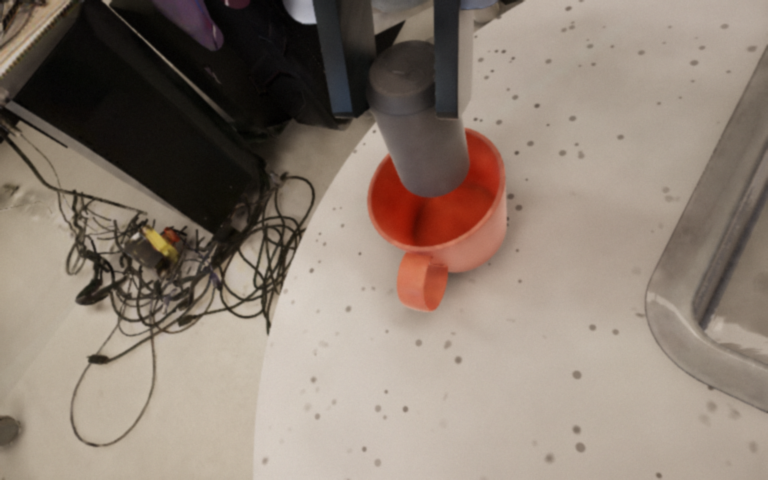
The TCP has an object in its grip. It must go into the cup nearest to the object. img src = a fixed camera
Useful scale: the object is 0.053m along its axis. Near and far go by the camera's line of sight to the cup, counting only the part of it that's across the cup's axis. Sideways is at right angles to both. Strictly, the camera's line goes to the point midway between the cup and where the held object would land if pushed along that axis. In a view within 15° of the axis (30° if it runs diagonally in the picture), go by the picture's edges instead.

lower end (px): (434, 169)
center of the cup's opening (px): (431, 184)
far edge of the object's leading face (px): (420, 145)
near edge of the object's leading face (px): (449, 194)
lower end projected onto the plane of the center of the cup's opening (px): (437, 173)

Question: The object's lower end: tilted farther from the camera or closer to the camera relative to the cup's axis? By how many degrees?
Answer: 4° farther

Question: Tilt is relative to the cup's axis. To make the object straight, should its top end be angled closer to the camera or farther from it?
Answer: It should be angled farther from the camera.

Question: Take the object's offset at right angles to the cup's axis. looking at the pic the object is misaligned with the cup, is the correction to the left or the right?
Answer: to the left

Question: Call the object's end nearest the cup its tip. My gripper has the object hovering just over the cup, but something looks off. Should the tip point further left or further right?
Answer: Further right.

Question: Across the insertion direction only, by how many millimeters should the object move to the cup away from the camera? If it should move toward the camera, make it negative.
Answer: -3.2 mm

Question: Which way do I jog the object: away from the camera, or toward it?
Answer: toward
